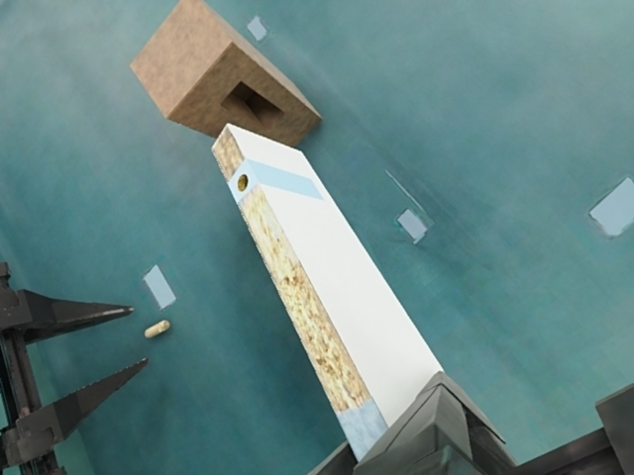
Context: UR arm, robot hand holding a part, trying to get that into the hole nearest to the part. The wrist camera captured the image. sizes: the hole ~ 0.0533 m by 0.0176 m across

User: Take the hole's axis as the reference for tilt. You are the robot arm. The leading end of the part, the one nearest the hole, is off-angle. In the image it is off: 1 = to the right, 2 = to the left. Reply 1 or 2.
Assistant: 1

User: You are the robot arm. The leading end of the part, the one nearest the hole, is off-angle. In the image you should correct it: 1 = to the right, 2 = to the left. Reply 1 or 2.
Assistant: 2

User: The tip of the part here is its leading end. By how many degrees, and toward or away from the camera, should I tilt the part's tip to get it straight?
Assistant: 16 degrees, toward the camera.

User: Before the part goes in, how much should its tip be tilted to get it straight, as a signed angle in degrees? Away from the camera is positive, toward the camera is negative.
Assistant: -16°

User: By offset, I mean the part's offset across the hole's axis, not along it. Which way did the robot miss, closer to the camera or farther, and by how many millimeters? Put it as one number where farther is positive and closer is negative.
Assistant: -10.1 mm

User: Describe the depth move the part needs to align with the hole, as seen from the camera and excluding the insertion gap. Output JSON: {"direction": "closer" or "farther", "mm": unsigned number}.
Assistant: {"direction": "farther", "mm": 10.1}

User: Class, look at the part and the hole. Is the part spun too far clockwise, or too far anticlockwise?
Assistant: anticlockwise

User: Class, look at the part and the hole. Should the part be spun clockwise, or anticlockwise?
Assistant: clockwise
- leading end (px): [259, 150]
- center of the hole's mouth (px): [255, 109]
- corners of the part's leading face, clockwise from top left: [227, 123], [301, 152], [285, 172], [211, 148]
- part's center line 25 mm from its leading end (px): [277, 181]
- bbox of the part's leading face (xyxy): [211, 123, 301, 172]
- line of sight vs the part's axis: 45°
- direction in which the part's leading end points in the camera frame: [-0.44, -0.75, 0.49]
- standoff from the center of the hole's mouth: 28.4 mm
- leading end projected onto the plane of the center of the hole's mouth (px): [232, 114]
